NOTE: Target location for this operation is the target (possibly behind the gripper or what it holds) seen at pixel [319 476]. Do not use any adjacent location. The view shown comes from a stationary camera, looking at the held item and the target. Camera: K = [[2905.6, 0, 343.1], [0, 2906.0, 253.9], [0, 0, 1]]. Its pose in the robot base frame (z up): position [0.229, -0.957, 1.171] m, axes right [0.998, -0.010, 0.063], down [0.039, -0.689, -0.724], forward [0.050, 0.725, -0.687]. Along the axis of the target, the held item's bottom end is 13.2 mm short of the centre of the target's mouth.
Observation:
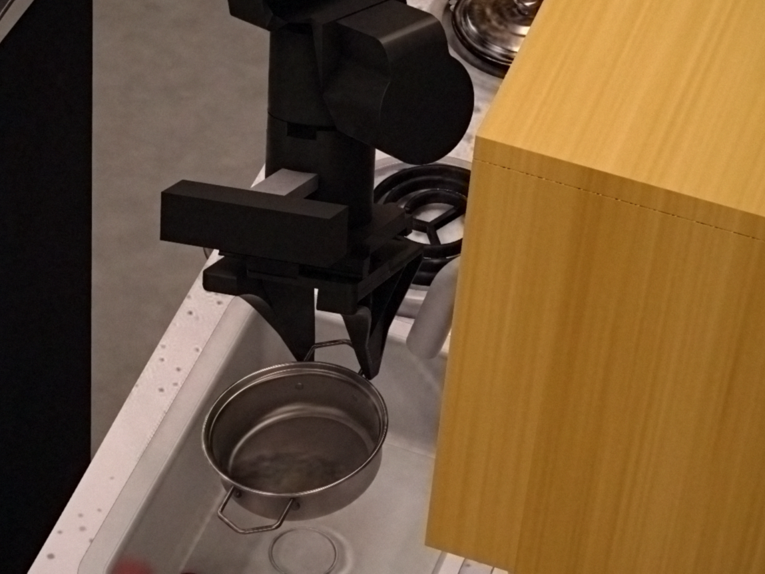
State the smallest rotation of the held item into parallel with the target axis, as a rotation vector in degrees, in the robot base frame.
[2, 10, 0]
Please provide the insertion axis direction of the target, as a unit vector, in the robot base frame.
[0.00, 0.00, -1.00]
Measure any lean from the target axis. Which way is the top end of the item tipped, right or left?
It's tipped left.
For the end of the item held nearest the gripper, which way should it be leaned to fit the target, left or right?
right
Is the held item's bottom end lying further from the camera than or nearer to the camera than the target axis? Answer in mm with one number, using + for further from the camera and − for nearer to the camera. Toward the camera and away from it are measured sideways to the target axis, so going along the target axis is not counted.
-5
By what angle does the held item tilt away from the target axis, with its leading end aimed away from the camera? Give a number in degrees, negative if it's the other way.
-1
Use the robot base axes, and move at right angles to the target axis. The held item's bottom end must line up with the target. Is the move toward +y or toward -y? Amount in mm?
+y, 5 mm
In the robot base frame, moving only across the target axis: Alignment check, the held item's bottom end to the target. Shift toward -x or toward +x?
+x
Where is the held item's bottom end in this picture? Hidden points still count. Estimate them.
[301, 466]
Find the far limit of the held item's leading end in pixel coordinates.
[306, 411]
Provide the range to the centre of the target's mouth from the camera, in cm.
157.7 cm
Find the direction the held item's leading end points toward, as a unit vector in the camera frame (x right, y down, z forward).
[0.12, 0.74, 0.66]
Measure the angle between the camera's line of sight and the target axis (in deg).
42 degrees
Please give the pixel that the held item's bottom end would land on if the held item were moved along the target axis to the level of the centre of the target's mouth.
[300, 482]
